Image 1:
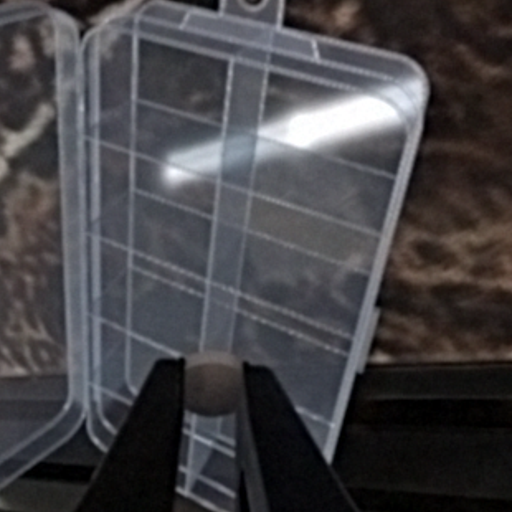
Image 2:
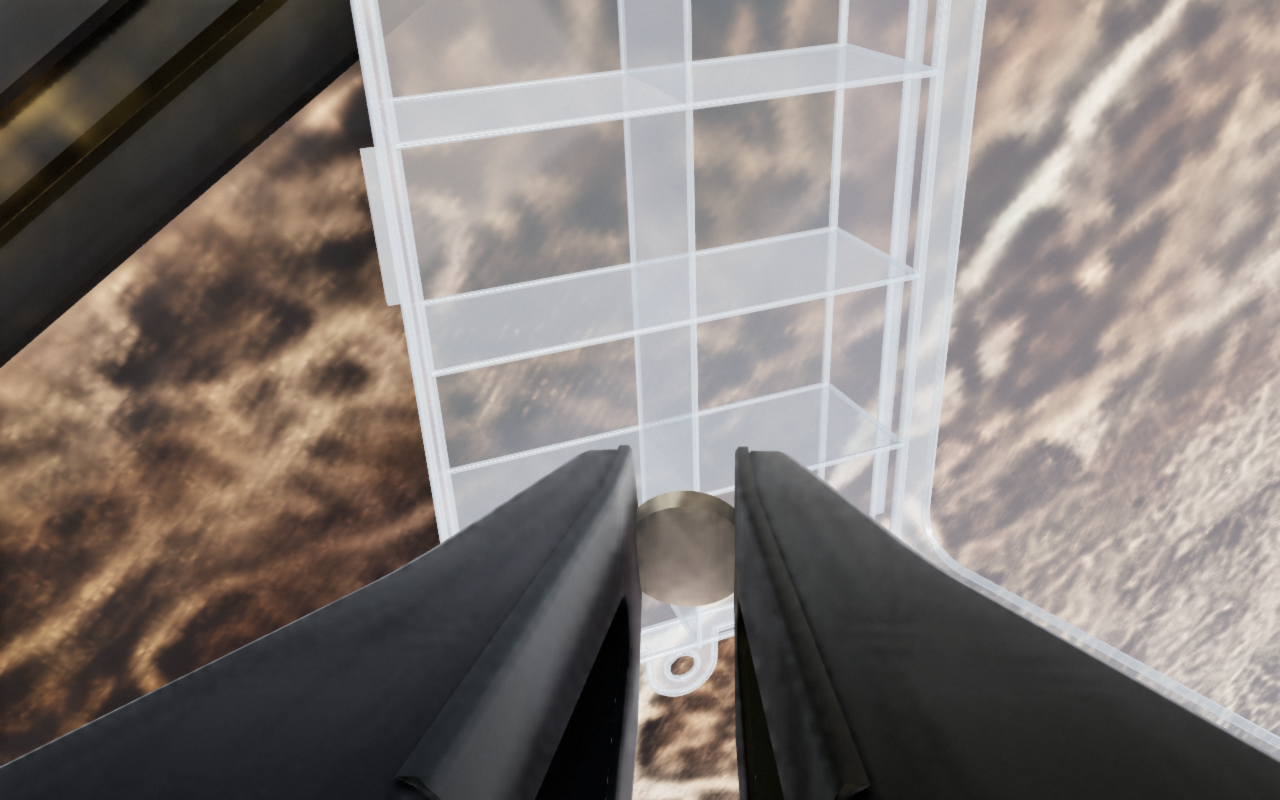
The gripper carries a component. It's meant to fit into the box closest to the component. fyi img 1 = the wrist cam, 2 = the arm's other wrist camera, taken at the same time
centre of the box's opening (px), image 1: (271, 352)
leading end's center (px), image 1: (211, 372)
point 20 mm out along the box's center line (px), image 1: (232, 427)
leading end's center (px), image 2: (687, 533)
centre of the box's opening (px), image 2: (559, 242)
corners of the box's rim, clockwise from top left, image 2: (400, 149), (685, 110), (690, 318), (435, 370)
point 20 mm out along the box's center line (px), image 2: (624, 309)
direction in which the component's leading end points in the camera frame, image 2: [0.08, -0.53, 0.84]
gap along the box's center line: 0.0273 m
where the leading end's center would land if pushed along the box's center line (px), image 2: (595, 407)
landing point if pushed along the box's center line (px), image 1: (271, 271)

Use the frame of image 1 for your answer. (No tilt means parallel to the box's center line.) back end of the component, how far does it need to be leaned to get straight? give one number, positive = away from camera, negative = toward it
+10°

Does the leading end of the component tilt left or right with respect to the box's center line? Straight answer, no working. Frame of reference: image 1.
left

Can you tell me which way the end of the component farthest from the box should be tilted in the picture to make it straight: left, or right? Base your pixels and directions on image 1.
Left

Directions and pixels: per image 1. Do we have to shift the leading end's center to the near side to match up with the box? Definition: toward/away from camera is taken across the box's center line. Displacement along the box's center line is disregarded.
no

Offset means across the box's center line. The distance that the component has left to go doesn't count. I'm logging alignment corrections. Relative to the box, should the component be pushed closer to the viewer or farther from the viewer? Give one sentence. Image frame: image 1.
It should be pushed farther from the viewer.

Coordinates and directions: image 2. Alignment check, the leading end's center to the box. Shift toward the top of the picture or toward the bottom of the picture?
up

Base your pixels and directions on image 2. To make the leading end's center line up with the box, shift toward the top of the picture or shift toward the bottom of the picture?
up
